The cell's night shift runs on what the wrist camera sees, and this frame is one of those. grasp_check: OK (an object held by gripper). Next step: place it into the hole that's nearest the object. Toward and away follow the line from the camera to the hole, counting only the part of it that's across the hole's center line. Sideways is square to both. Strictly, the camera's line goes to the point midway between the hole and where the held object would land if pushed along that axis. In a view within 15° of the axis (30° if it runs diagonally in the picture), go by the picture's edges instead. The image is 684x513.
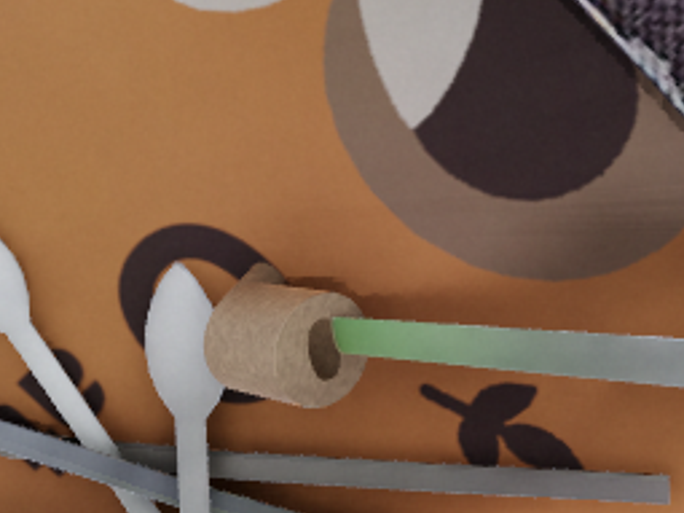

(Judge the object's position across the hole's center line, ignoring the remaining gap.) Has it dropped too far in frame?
No

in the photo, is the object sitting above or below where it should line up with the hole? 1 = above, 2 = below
1

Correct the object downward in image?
Yes

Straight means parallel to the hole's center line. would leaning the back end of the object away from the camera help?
yes

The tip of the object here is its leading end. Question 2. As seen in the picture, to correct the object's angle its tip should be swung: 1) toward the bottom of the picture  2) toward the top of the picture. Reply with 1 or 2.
2

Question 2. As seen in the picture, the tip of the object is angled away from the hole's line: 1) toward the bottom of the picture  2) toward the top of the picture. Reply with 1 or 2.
1

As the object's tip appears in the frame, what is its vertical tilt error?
Tip tilted down

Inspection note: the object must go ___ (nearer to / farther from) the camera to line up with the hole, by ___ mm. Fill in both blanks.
Farther from, 2.0 mm

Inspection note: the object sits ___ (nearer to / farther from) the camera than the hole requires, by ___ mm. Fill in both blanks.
Nearer to, 2.0 mm

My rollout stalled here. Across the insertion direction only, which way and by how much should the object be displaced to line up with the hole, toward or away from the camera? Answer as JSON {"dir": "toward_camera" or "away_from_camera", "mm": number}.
{"dir": "away_from_camera", "mm": 2.0}
